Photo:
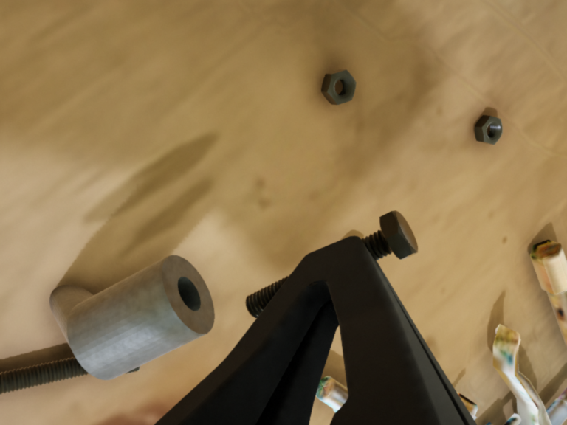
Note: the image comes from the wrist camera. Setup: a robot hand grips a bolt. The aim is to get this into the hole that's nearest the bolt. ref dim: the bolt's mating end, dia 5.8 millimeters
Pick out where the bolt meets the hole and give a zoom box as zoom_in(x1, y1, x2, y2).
zoom_in(110, 225, 310, 425)
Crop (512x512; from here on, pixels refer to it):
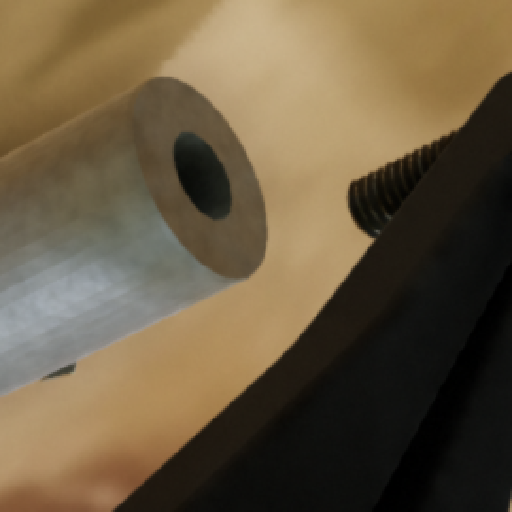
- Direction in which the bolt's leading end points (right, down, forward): [-0.82, 0.45, 0.35]
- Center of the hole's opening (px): (203, 175)
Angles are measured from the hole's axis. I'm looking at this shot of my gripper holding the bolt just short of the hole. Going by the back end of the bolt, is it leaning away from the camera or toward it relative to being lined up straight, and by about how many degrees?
Toward the camera, 4°
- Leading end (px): (363, 211)
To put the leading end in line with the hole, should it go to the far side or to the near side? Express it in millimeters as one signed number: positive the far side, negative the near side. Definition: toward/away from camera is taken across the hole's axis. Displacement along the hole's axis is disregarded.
-0.2
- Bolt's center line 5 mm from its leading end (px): (407, 189)
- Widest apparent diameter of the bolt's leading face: 63 px
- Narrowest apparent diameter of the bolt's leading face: 29 px
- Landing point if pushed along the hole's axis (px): (247, 267)
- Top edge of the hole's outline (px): (182, 132)
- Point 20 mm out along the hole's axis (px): (379, 86)
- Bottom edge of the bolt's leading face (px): (377, 240)
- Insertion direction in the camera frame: [-0.85, 0.45, 0.29]
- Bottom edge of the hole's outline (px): (224, 219)
